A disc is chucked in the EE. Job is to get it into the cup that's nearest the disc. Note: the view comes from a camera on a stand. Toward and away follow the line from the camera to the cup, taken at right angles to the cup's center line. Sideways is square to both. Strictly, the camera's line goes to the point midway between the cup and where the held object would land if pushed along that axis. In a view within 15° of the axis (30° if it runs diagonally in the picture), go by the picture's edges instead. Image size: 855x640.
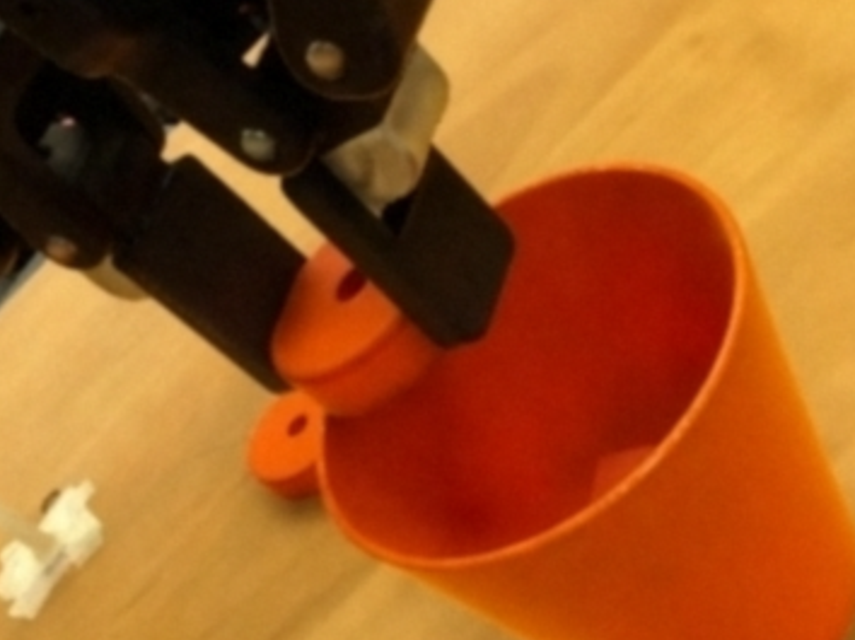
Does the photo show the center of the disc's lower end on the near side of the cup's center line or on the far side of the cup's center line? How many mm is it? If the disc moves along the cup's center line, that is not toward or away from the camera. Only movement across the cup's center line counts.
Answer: Far side, 11 mm
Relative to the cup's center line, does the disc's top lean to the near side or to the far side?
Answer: Far side
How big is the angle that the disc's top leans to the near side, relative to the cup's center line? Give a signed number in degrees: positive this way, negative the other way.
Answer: -4
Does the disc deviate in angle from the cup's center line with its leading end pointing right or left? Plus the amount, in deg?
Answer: Right, 4°
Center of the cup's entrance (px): (510, 351)
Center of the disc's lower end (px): (395, 321)
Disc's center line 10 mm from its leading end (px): (353, 283)
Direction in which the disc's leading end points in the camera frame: [0.64, 0.51, 0.58]
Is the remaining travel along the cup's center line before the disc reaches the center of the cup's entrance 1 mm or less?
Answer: No
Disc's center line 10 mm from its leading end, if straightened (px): (358, 281)
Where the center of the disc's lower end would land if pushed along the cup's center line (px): (436, 364)
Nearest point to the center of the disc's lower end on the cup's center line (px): (470, 305)
